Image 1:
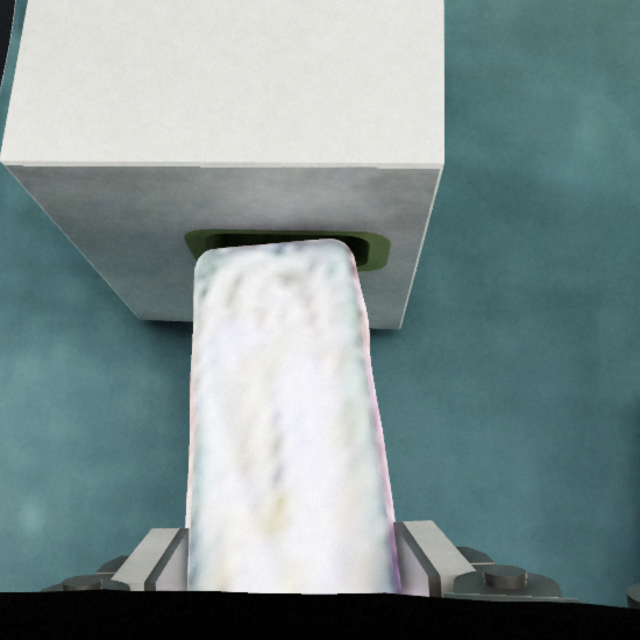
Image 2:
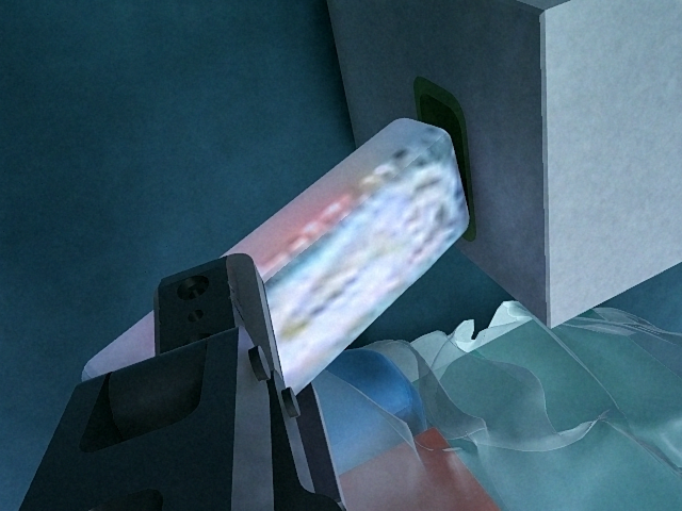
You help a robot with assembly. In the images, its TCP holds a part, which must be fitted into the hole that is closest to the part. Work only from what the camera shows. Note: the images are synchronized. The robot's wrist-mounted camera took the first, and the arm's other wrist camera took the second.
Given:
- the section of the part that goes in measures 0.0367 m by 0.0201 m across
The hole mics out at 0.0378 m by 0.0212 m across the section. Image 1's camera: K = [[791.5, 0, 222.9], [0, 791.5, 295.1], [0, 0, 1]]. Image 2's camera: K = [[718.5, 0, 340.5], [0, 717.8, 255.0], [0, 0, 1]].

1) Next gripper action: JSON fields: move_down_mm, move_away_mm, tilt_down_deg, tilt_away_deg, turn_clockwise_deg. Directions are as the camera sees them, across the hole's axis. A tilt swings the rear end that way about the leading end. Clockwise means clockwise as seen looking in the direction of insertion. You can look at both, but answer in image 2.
{"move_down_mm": -1.4, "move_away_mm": 5.9, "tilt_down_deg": -15, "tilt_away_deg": 10, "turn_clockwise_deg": -1}
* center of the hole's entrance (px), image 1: [287, 251]
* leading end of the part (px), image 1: [275, 260]
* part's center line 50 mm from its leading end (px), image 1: [287, 469]
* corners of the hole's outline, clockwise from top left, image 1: [200, 232], [370, 236], [367, 268], [215, 264]
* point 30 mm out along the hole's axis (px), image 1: [280, 376]
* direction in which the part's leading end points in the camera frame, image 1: [-0.01, -0.82, 0.57]
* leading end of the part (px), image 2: [441, 169]
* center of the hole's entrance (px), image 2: [445, 161]
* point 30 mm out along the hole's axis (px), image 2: [349, 202]
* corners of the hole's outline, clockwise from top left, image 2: [417, 88], [460, 113], [471, 233], [432, 201]
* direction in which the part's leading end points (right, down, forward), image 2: [0.70, -0.61, 0.37]
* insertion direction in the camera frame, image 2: [0.89, -0.40, 0.24]
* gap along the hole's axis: 4.5 mm
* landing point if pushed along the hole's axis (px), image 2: [455, 162]
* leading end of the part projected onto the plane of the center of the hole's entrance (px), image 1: [276, 242]
